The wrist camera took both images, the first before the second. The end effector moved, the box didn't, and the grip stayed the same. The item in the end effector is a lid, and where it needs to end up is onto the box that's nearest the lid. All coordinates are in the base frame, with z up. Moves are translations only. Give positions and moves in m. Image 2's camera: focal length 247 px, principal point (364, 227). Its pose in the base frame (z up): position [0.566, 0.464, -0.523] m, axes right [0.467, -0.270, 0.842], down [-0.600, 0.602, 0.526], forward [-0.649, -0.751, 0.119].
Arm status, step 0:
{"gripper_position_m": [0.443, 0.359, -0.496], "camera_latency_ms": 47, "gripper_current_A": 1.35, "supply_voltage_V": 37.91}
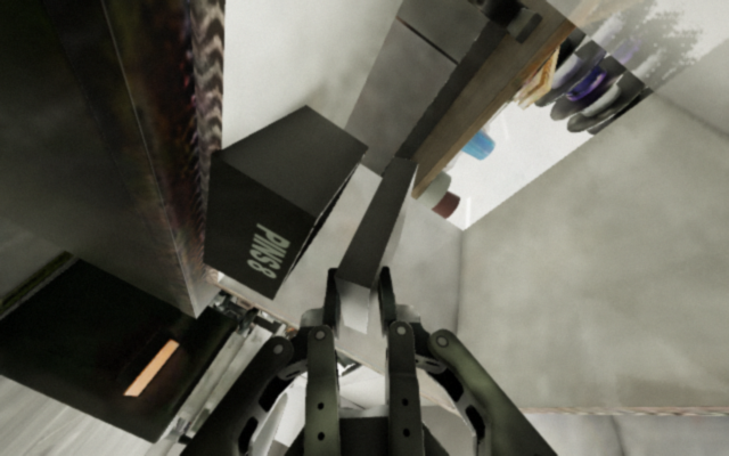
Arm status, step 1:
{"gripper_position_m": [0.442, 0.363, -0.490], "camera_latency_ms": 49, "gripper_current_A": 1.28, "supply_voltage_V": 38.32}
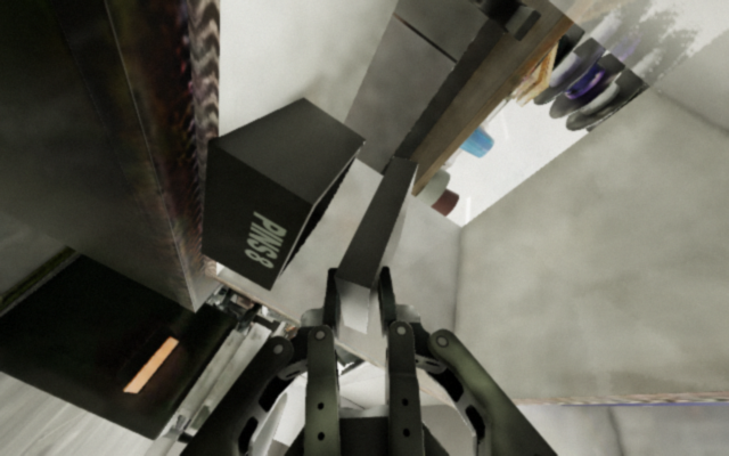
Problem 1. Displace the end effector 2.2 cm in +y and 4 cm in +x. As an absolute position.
[0.482, 0.385, -0.490]
